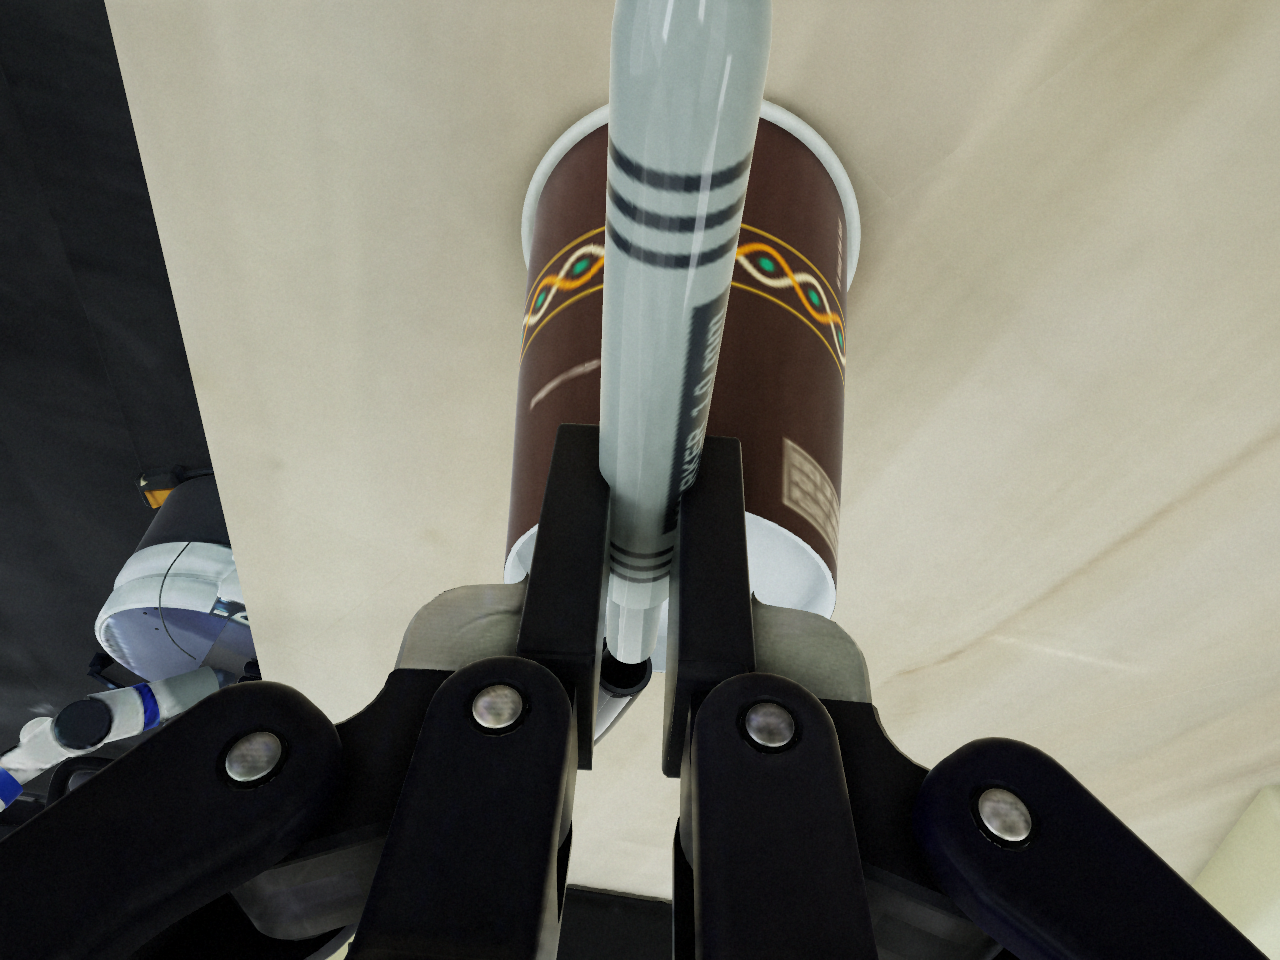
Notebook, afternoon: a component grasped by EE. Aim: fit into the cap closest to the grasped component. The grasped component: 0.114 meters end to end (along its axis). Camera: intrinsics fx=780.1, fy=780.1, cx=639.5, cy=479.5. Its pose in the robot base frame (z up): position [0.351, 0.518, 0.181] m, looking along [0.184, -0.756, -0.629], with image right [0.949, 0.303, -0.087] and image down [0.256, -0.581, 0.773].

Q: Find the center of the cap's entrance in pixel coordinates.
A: (621, 663)
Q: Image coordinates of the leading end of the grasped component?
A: (631, 639)
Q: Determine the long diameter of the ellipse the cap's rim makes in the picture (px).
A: 54 px
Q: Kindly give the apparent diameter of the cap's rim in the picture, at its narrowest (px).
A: 47 px
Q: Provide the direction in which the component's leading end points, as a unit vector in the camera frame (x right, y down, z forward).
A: [-0.05, 0.56, 0.83]
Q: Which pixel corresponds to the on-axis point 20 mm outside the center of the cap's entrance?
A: (654, 615)
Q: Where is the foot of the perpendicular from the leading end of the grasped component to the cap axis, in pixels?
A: (641, 634)
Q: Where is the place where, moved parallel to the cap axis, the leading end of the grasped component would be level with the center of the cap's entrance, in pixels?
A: (611, 668)
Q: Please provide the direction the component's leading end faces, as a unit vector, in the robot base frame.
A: [0.25, -0.96, -0.09]
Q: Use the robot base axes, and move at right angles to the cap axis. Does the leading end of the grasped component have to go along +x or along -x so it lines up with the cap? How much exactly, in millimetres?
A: +x, 1.8 mm
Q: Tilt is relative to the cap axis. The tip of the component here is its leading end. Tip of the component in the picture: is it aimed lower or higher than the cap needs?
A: higher
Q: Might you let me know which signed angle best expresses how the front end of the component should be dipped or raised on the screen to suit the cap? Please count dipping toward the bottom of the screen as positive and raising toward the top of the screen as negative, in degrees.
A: +4°
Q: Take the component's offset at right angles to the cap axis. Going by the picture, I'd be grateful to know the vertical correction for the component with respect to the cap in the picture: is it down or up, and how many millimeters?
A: Up, 1.4 mm
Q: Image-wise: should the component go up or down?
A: Up
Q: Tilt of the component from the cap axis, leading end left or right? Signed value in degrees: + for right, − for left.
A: +15
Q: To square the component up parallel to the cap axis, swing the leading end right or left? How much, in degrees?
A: left, 15°
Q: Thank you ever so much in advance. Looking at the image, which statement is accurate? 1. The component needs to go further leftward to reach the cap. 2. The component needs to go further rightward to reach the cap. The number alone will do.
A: 2
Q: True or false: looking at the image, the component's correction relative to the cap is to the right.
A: True
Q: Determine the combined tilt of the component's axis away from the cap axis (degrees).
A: 16°
